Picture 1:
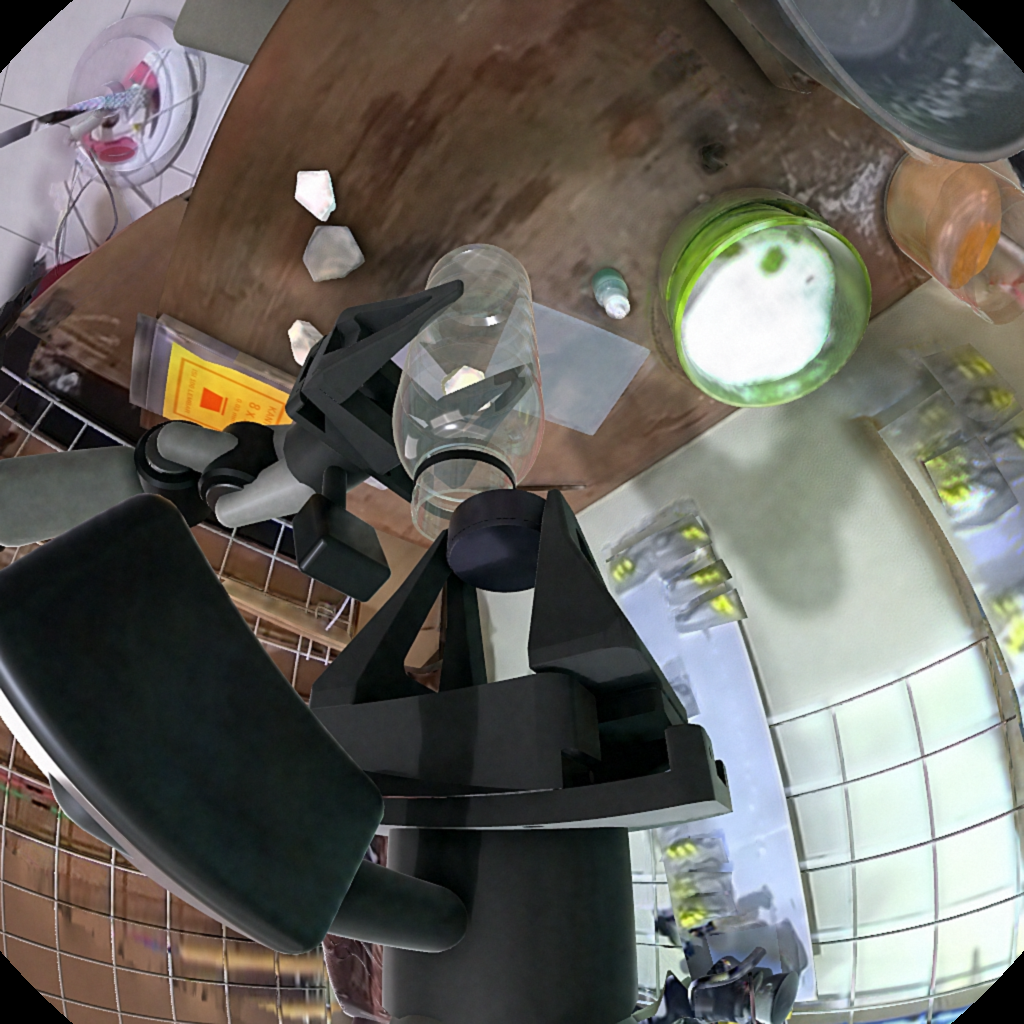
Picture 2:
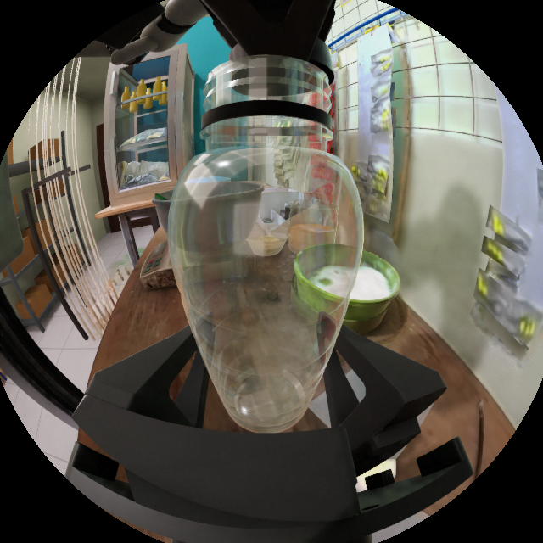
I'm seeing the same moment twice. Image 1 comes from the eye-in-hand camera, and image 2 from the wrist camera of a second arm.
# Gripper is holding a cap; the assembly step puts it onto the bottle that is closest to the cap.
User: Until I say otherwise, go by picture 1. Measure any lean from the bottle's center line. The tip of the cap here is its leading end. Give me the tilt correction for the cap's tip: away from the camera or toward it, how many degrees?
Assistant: Toward the camera, 7°
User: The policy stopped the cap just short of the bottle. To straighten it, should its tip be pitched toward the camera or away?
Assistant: Its tip should be pitched toward the camera.
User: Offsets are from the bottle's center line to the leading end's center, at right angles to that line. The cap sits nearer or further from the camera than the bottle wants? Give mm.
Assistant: Nearer, 5 mm.
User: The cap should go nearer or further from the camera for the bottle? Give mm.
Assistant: Further, 5 mm.
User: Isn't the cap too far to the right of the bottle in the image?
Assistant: Yes
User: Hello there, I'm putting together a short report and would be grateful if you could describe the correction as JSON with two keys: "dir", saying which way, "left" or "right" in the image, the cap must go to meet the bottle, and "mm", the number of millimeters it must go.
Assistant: {"dir": "left", "mm": 15}
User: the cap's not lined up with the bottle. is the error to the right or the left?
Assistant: to the right
